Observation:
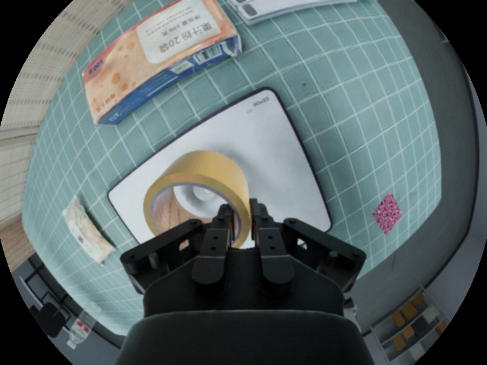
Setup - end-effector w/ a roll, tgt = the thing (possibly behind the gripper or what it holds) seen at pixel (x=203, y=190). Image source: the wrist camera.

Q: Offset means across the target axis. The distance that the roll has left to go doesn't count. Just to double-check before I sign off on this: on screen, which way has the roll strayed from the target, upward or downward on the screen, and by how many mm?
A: Upward, 5.3 mm

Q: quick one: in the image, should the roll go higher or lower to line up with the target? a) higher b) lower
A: b

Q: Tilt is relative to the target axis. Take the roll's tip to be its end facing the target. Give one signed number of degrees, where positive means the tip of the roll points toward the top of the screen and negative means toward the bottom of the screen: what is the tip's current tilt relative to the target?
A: 11

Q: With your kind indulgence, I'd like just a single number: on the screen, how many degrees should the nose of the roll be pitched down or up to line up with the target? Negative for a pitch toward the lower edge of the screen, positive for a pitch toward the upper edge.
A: -11°

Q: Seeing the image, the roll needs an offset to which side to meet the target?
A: The left

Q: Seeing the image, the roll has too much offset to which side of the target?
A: The right

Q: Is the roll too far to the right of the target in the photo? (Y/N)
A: Y
